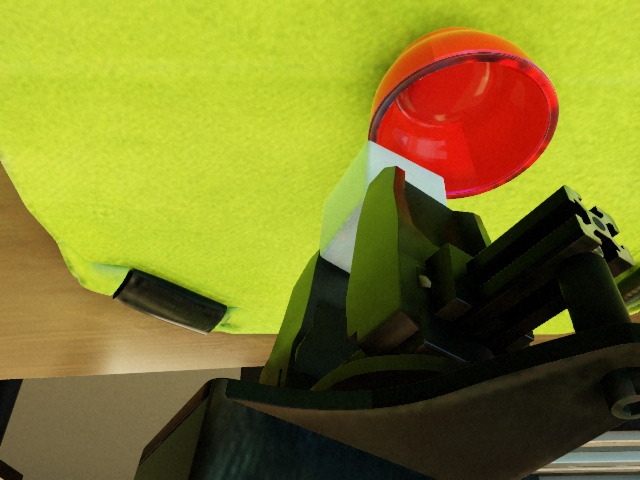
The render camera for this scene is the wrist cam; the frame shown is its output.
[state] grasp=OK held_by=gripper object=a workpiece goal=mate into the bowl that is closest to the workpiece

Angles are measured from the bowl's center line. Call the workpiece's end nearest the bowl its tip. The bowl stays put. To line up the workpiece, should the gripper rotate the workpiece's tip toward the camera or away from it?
Rotate the tip 10° toward the camera.
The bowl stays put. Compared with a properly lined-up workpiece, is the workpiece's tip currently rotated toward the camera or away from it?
The tip is rotated 10° away from the camera.
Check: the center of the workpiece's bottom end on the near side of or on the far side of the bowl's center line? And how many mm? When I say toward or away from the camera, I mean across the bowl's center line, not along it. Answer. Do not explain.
9 mm to the far side
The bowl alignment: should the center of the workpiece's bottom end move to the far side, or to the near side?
Near side
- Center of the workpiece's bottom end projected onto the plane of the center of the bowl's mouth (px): (381, 180)
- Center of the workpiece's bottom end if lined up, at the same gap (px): (464, 146)
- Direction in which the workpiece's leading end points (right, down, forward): [0.09, -0.67, 0.74]
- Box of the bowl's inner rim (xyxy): [377, 62, 549, 194]
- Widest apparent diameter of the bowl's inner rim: 177 px
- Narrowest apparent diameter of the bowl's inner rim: 124 px
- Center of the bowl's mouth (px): (461, 136)
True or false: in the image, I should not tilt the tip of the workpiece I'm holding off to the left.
False
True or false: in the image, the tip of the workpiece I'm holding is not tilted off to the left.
True
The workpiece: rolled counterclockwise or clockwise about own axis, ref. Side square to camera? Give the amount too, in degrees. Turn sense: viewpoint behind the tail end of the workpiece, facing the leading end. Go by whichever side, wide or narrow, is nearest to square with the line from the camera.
32 degrees clockwise
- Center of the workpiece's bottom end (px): (382, 189)
